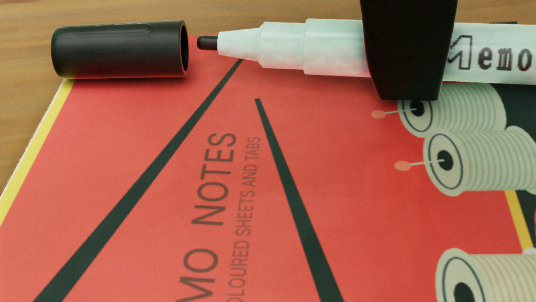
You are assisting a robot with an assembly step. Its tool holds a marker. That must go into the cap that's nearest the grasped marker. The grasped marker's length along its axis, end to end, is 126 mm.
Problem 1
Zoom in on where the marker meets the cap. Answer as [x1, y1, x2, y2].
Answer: [160, 0, 320, 160]
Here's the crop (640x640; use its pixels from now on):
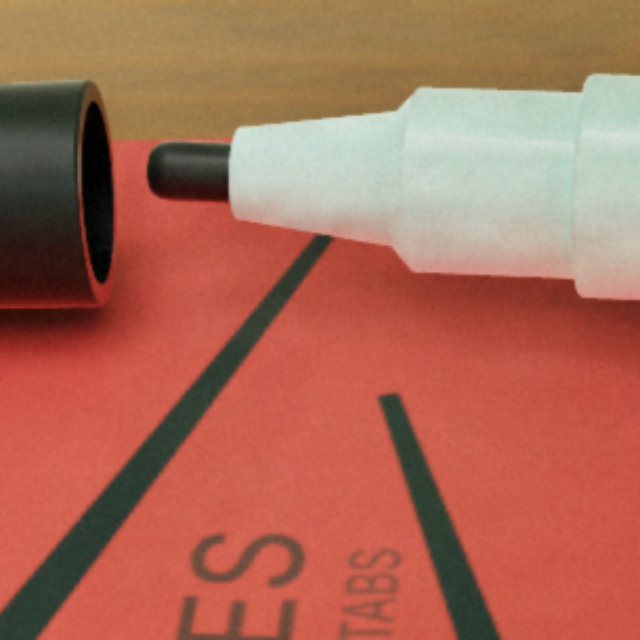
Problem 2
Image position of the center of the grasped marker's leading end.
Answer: (150, 170)
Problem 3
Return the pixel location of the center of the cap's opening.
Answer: (97, 193)
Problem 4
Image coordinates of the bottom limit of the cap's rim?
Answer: (102, 285)
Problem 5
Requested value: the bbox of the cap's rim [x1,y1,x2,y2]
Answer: [81, 101, 113, 284]
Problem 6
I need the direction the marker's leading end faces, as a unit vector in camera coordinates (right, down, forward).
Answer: [-0.99, -0.06, 0.16]
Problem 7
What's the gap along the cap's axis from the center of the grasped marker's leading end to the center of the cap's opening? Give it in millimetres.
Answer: 3.9 mm
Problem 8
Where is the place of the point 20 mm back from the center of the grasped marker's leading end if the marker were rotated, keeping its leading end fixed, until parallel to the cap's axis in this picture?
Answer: (450, 160)
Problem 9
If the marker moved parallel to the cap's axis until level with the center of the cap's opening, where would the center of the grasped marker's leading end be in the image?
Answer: (93, 172)
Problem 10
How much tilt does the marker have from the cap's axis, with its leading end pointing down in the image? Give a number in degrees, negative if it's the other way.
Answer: -4.0
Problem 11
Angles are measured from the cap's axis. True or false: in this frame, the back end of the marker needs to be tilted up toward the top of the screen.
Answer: True
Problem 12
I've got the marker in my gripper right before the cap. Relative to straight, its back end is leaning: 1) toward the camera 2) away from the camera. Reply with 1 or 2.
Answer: 1
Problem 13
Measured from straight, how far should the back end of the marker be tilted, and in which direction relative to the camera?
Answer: 5.4°, away from the camera
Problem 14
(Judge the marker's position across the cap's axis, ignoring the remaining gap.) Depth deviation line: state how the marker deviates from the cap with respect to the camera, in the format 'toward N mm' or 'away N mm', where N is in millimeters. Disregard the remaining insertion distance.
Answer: toward 1.3 mm
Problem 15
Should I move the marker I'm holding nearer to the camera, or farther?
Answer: I should move it farther.
